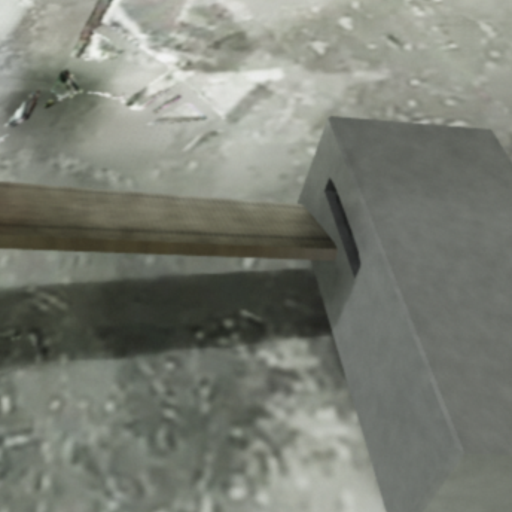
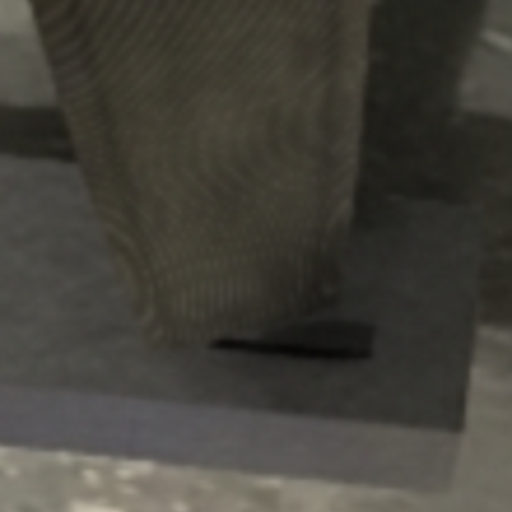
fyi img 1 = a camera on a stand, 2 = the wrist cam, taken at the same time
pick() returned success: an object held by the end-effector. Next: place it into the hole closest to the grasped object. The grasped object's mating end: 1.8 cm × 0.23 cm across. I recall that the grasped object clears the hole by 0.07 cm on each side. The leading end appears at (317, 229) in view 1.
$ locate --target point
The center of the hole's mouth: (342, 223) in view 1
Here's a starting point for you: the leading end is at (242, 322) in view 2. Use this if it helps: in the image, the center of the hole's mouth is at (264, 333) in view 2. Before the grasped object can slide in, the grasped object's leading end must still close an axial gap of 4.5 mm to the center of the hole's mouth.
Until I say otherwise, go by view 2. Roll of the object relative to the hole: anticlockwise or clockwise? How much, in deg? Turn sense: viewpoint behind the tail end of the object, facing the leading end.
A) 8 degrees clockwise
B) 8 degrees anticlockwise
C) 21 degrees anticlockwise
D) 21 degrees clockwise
C

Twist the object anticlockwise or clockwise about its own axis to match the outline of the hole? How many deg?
21 degrees clockwise

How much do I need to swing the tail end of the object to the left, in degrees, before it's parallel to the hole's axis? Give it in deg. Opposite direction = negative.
-1
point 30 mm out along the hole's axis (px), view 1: (149, 210)
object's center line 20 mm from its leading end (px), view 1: (187, 221)
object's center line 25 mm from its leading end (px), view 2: (234, 252)
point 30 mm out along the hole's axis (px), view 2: (263, 248)
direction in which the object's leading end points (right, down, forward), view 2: [-0.02, 0.26, 0.97]
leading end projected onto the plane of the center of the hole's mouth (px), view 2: (242, 333)
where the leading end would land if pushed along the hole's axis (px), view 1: (345, 231)

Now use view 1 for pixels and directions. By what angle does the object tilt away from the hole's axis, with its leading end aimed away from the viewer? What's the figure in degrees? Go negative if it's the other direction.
1

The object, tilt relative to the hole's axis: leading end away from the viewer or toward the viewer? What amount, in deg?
1 degree away
